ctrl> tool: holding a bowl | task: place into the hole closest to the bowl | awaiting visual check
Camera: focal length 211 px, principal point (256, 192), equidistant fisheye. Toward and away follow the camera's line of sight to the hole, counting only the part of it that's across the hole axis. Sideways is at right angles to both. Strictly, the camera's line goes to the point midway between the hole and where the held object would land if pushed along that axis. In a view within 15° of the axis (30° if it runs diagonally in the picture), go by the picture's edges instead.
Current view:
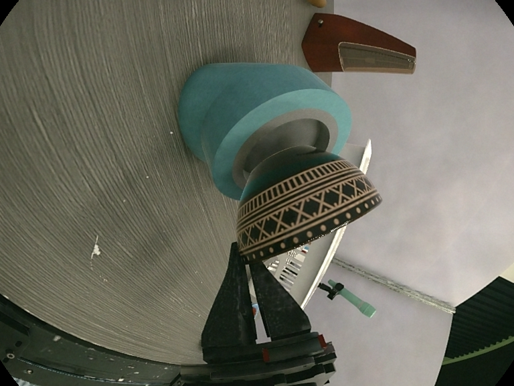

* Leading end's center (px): (281, 163)
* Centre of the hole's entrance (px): (289, 157)
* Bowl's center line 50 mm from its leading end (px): (308, 221)
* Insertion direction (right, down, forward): [-0.37, -0.80, 0.47]
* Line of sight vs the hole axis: 58 deg
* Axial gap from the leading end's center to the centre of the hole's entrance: 8 mm
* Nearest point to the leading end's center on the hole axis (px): (293, 164)
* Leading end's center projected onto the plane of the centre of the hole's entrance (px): (277, 155)

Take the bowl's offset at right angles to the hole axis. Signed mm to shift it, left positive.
-8 mm

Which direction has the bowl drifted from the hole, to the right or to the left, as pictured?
It has drifted to the left.

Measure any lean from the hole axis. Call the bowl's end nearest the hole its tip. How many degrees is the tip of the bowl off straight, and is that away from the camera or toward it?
14°, toward the camera

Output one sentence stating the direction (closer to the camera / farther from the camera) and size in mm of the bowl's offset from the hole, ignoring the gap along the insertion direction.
The bowl is 11 mm closer to the camera.

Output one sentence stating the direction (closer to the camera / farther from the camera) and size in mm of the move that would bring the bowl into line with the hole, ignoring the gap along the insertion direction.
Move it 11 mm farther from the camera.

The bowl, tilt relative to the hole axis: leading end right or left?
Right

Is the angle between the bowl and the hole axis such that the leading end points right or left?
Right
